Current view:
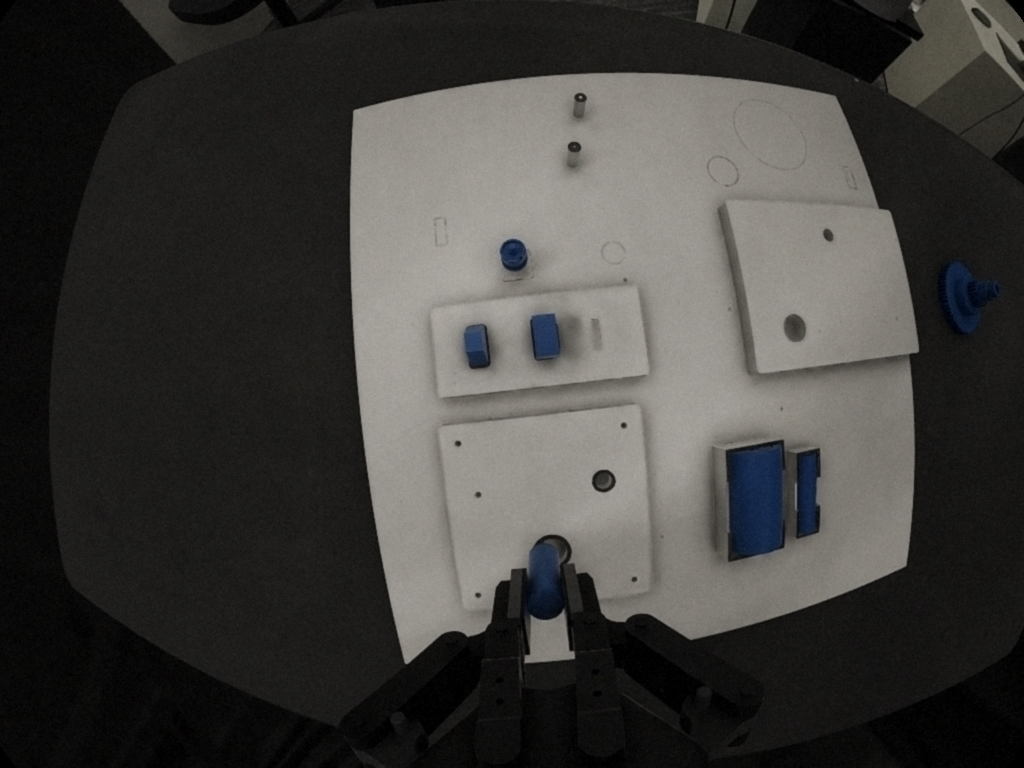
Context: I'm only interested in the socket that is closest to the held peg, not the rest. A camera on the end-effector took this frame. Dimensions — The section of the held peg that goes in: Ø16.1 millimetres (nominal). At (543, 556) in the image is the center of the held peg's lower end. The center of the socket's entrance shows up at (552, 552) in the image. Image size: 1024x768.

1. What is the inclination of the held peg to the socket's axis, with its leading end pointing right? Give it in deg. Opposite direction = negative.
-0.6
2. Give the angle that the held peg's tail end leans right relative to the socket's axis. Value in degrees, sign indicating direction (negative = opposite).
+0.6
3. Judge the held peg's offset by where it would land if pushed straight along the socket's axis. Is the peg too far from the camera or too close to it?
Too close to the camera, by 3 mm.
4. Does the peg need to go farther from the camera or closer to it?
Farther from the camera, by 3 mm.
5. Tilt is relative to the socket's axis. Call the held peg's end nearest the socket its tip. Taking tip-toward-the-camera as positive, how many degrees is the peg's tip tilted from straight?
3.8 degrees
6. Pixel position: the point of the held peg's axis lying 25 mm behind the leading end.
(544, 578)
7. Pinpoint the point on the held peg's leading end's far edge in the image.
(544, 569)
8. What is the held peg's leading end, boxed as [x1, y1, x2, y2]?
[528, 542, 558, 569]
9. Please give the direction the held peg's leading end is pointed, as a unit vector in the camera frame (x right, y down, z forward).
[0.05, -0.04, 1.00]
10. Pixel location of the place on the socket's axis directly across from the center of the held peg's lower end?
(552, 560)
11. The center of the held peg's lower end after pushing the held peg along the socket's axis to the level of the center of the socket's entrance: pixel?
(543, 548)
